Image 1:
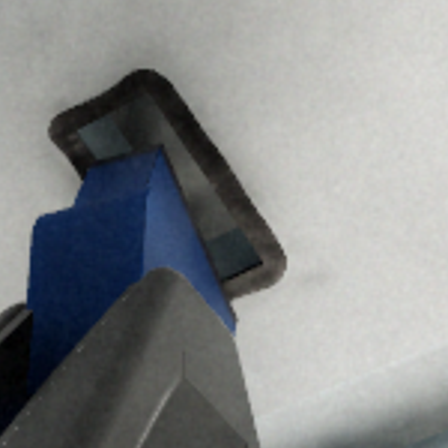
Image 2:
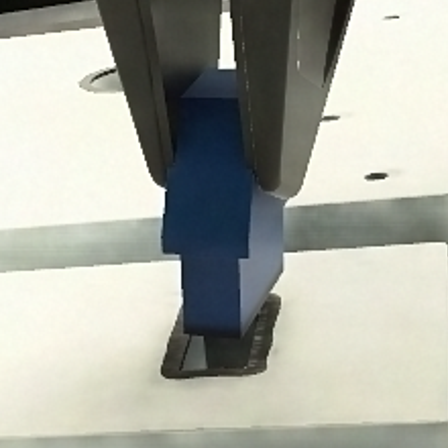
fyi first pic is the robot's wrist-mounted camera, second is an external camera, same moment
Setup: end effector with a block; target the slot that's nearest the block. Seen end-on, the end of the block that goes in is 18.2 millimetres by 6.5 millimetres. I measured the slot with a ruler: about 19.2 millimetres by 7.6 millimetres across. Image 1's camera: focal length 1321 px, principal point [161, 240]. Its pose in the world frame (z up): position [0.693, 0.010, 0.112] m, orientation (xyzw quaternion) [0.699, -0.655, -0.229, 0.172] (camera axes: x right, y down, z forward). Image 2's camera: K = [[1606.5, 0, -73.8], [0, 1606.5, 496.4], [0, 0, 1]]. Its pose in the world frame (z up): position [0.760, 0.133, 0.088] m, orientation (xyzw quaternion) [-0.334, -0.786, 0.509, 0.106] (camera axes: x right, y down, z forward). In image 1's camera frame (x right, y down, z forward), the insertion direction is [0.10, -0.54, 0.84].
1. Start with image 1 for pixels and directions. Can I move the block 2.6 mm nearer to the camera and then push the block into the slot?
Not yet. Tilt the block's tail end 4.5 degrees to the right, pivoting on its leading end. Roll it 10.4 degrees anticlockwise, as seen from its tail end. Then make that move, and slide it straight in.
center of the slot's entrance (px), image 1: [171, 199]
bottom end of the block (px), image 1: [166, 243]
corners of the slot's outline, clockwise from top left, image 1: [72, 131], [148, 91], [265, 263], [192, 297]
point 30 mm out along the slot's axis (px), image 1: [131, 431]
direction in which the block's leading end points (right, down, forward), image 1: [0.17, -0.53, 0.83]
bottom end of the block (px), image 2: [235, 301]
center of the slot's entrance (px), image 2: [222, 333]
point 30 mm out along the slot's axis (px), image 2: [197, 71]
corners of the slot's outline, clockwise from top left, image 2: [199, 302], [263, 298], [248, 367], [177, 371]
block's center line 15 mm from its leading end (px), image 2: [231, 176]
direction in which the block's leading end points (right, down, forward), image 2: [0.13, 0.85, 0.52]
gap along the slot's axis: 3.0 mm
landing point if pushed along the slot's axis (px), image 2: [237, 325]
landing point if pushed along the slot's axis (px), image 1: [169, 224]
